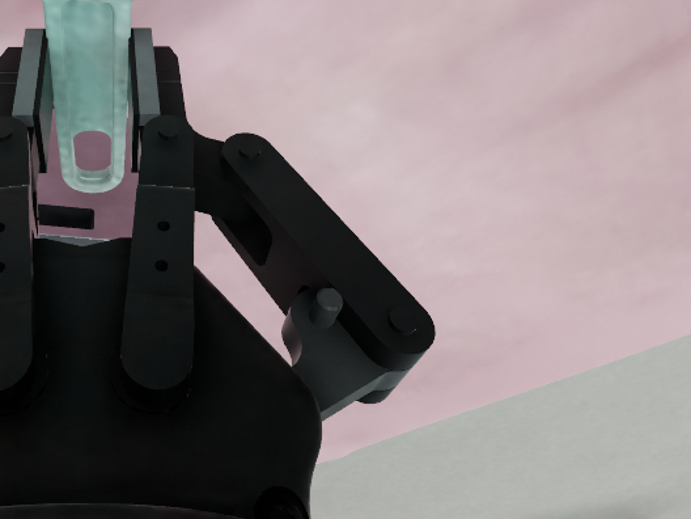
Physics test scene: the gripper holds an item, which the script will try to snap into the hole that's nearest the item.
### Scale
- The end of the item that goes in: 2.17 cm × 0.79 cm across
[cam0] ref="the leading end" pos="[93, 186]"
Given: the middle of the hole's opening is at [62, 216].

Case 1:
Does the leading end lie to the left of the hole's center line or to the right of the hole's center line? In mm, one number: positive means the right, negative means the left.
+9.9
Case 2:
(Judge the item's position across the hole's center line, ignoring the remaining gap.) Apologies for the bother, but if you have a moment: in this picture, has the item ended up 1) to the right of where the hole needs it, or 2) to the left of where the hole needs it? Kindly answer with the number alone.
1
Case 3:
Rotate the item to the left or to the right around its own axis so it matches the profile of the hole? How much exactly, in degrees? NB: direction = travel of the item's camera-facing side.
0°
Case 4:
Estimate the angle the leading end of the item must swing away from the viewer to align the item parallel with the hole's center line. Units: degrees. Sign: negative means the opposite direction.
-9
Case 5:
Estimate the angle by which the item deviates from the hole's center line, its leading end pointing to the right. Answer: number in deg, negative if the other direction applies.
+8
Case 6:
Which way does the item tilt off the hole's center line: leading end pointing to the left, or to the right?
Right
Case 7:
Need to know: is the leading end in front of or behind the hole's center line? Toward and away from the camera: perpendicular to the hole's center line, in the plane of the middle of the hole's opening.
In front
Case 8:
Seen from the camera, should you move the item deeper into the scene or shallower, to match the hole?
Deeper
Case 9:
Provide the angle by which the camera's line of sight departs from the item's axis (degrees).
41
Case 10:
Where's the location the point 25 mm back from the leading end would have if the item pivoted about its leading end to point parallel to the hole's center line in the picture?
[103, 129]
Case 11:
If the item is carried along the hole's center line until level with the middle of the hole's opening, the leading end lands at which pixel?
[84, 239]
